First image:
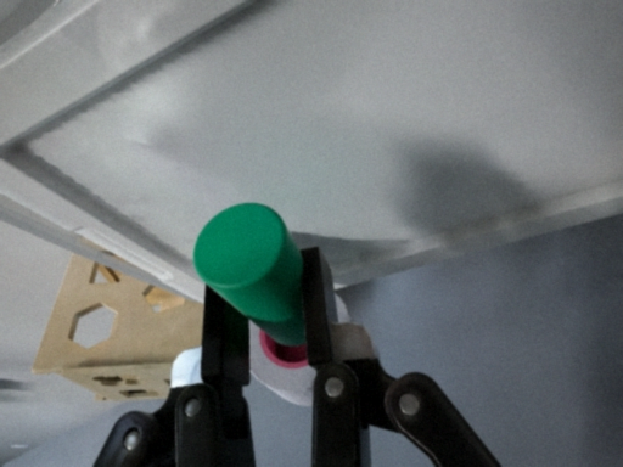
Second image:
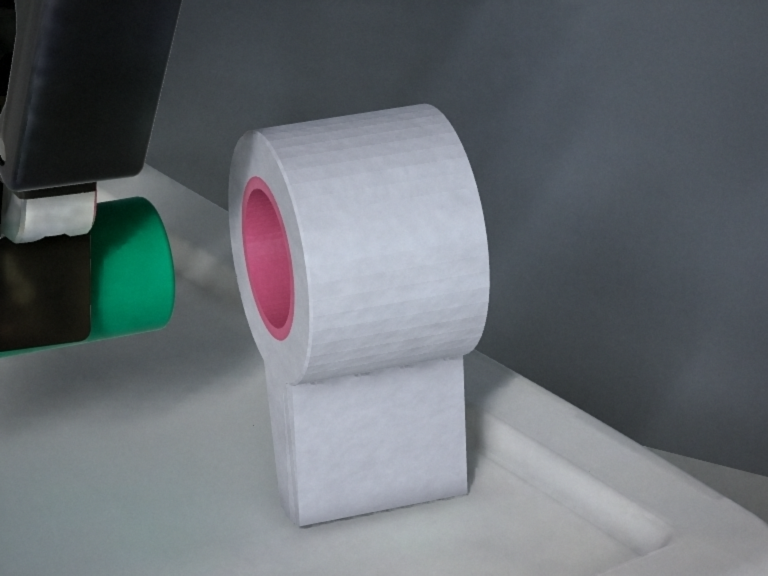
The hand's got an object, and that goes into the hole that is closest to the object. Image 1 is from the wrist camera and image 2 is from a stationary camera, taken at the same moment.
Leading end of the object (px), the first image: [296, 312]
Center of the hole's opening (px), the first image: [294, 330]
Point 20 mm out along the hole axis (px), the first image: [285, 315]
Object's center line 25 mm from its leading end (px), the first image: [277, 290]
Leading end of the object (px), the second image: [153, 262]
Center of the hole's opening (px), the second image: [267, 258]
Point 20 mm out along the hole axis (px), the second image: [178, 273]
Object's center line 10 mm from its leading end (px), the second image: [109, 269]
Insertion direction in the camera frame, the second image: [0.94, -0.16, 0.31]
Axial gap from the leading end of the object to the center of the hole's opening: 23.6 mm
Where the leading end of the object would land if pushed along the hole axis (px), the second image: [258, 244]
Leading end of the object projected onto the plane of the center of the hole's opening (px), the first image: [306, 330]

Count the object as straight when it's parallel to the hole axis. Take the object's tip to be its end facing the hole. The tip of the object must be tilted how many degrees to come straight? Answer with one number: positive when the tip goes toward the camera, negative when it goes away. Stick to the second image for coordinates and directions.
+4°

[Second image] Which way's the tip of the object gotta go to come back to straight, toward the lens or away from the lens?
Toward

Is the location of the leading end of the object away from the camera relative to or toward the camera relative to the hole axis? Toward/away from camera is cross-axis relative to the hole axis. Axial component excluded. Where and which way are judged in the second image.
Away

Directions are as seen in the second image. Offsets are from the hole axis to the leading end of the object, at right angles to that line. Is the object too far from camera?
Yes

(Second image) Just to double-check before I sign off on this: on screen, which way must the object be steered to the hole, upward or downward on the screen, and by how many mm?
Downward, 3.2 mm
